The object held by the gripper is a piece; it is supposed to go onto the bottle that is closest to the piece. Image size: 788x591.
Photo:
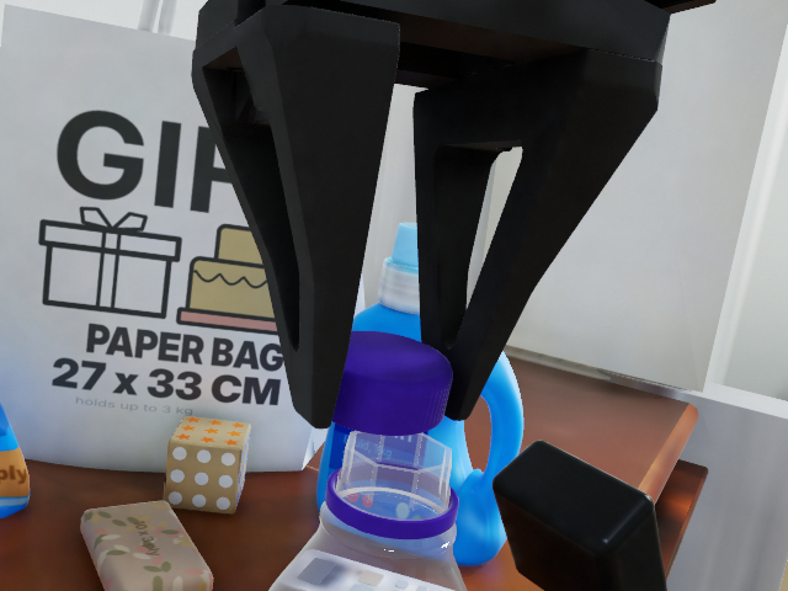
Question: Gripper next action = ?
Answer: Swing the piece's top 7° away from the camera, pivoting on its bottom. Shift the piece 6.4 mm right and 1.4 mm toward the camera. Then push it straight on.
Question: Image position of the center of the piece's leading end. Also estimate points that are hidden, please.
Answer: (376, 402)
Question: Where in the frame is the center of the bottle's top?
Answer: (399, 447)
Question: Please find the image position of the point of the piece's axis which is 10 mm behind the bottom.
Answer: (383, 360)
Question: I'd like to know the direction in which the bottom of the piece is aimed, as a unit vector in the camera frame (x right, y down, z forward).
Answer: [-0.16, 0.94, 0.30]
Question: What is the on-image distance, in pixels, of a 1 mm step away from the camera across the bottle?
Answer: 1.7
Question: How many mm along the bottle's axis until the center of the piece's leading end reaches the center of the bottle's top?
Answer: 8.8 mm
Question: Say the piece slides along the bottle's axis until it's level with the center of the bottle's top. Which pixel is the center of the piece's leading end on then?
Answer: (371, 440)
